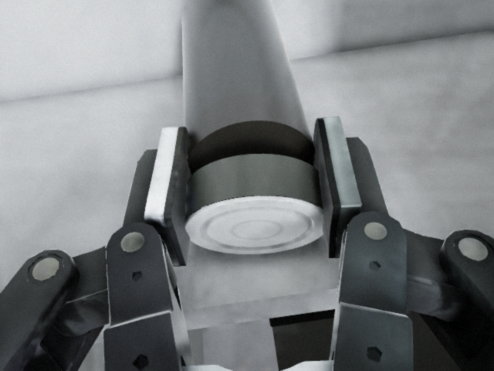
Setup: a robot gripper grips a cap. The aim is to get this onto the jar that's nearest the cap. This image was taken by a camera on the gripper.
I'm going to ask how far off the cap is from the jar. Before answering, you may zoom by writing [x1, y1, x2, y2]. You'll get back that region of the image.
[180, 0, 410, 230]
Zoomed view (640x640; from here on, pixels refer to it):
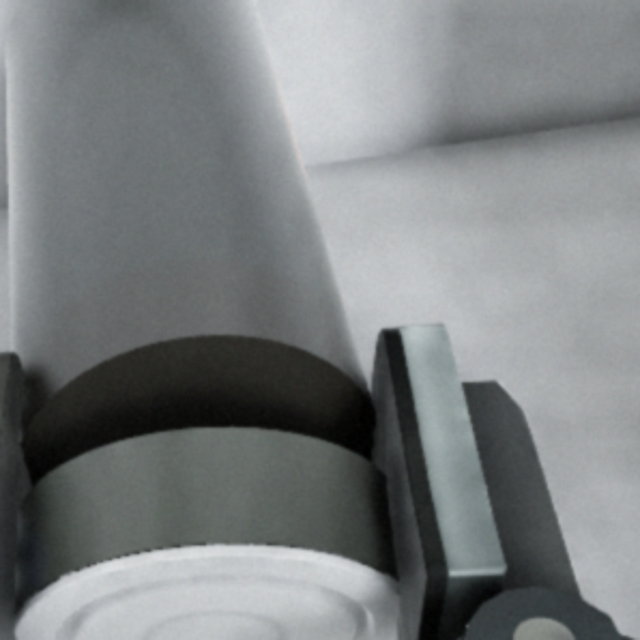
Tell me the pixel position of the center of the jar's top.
(199, 474)
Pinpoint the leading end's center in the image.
(208, 528)
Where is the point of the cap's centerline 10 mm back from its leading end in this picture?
(213, 615)
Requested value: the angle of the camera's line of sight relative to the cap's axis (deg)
63
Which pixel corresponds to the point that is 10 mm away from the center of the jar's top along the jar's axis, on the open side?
(210, 545)
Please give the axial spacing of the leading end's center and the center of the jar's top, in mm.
7.2
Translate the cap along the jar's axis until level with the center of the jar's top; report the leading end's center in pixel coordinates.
(200, 478)
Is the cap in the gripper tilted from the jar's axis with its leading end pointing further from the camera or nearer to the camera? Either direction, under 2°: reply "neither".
nearer
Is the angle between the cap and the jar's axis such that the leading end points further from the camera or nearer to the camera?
nearer
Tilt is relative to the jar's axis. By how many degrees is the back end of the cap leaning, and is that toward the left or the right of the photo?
5°, toward the left.
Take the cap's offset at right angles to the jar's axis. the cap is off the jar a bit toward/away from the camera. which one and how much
away, 0.7 mm
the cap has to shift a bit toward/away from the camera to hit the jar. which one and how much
toward, 0.7 mm
